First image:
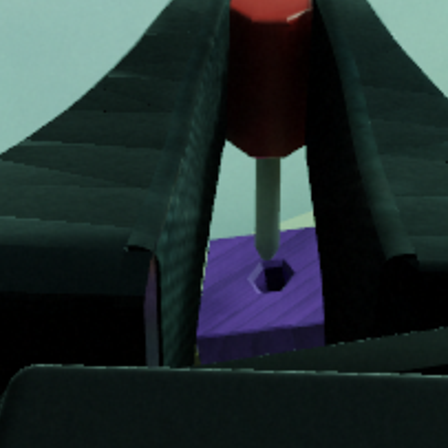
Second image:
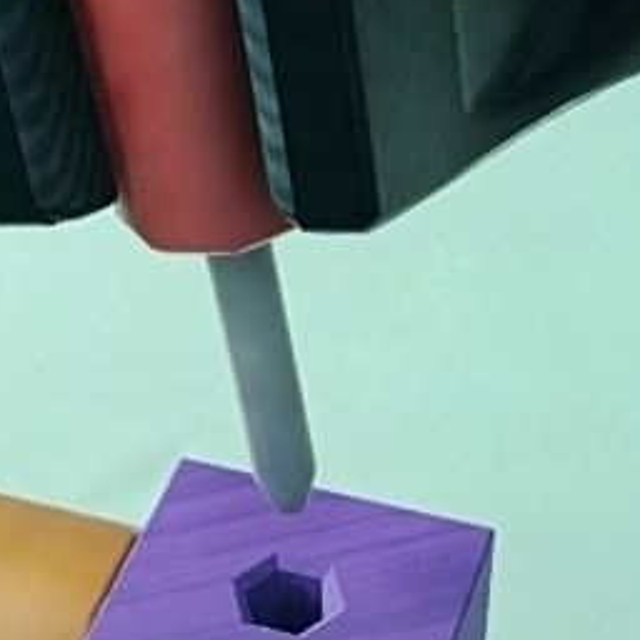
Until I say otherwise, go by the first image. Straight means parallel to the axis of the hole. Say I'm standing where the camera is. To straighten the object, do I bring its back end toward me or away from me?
Away

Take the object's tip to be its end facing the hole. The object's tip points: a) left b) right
a

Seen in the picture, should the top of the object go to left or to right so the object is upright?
left

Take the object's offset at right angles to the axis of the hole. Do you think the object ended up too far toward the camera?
Yes

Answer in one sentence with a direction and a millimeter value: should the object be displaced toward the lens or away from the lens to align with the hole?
It should be displaced 2.5 mm away from the lens.
